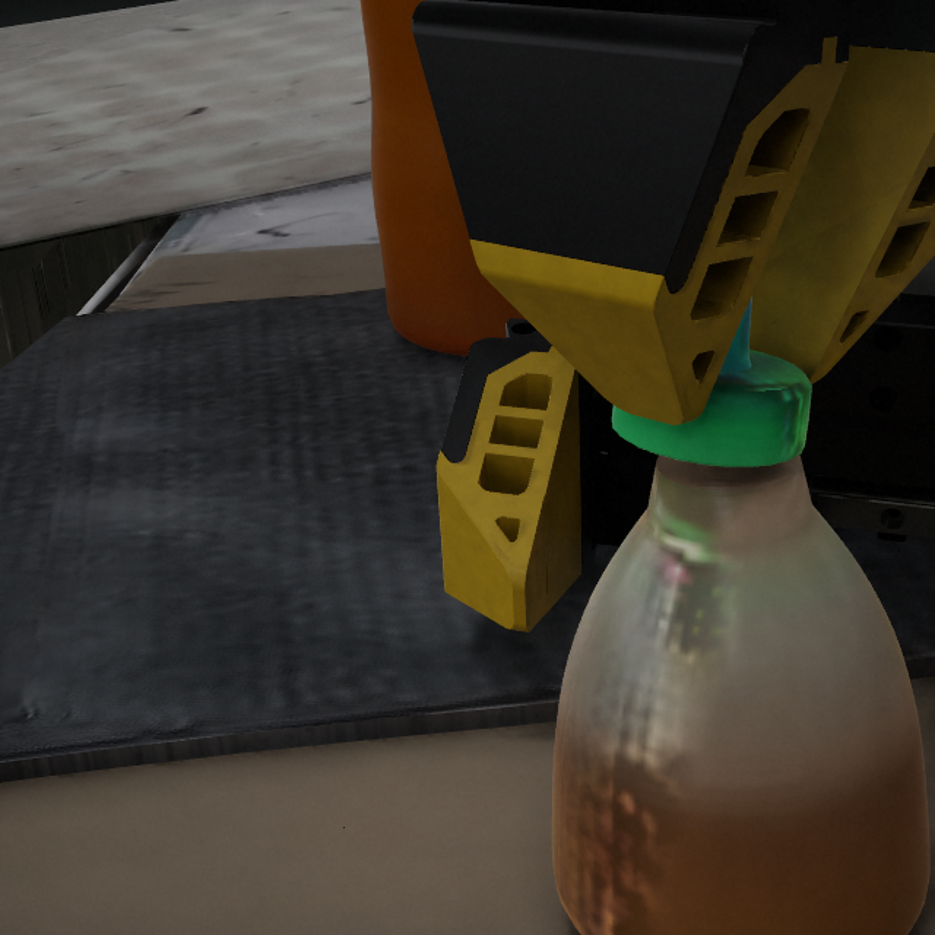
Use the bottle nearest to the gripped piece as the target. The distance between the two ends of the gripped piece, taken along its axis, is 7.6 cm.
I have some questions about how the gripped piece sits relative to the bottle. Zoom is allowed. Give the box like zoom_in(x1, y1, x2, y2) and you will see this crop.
zoom_in(500, 300, 830, 630)
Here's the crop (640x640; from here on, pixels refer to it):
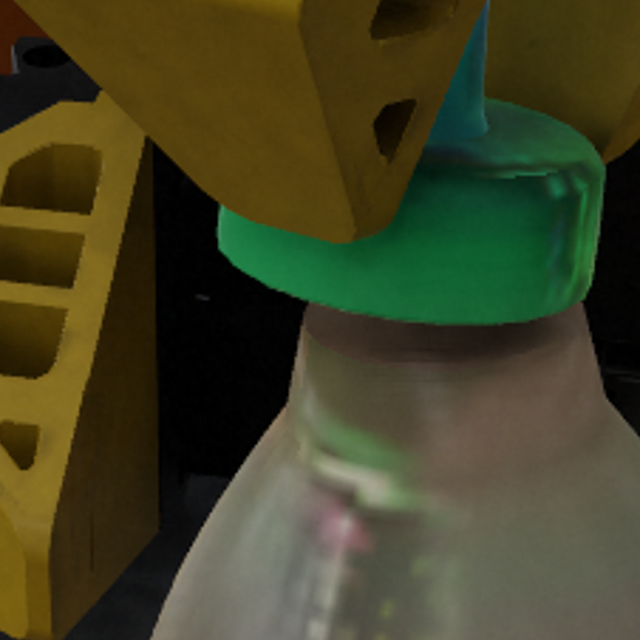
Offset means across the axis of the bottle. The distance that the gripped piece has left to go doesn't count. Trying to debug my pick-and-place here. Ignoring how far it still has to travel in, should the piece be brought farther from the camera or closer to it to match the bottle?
Farther
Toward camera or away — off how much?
1.4 mm toward the camera.
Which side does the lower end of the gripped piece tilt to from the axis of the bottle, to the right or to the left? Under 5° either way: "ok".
Left
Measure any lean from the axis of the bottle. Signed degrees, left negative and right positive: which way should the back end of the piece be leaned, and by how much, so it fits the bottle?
-9.2°
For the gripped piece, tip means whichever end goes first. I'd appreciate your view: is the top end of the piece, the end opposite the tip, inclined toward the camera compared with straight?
No
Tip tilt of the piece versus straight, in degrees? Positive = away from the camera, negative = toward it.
-5.1°
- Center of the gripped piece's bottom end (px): (401, 266)
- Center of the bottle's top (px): (443, 313)
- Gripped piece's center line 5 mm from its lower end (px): (409, 211)
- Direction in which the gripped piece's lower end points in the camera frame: [-0.09, 0.94, 0.32]
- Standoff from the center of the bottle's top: 5.0 mm
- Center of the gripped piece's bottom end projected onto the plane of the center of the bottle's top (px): (403, 320)
